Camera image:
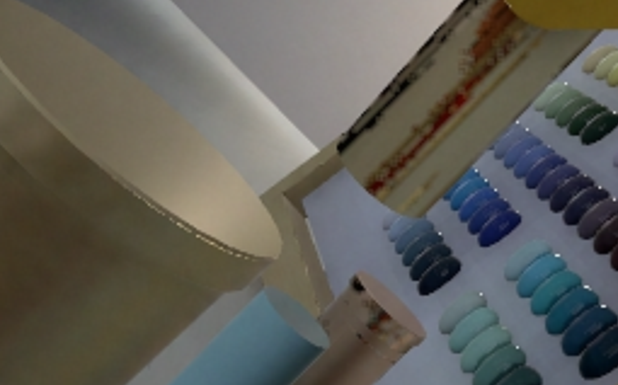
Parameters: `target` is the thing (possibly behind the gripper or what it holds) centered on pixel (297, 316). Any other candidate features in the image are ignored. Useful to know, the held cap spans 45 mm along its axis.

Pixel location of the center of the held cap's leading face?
(382, 178)
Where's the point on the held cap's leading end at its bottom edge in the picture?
(423, 216)
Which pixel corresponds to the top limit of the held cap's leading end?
(339, 139)
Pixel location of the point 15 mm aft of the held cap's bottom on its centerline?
(471, 80)
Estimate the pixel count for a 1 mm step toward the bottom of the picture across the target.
9.4
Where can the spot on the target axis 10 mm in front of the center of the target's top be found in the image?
(364, 249)
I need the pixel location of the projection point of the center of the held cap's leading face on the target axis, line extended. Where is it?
(407, 207)
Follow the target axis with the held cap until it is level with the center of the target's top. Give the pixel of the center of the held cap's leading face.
(275, 283)
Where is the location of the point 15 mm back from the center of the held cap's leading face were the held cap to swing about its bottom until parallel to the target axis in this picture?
(477, 83)
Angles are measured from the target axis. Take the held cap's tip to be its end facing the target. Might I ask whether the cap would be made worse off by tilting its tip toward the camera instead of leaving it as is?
No
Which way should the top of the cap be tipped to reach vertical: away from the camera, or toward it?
away
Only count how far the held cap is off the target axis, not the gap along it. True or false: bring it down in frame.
True
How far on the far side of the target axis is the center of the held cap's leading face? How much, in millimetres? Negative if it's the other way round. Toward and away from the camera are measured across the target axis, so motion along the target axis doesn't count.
3.8
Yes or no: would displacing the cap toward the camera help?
Yes
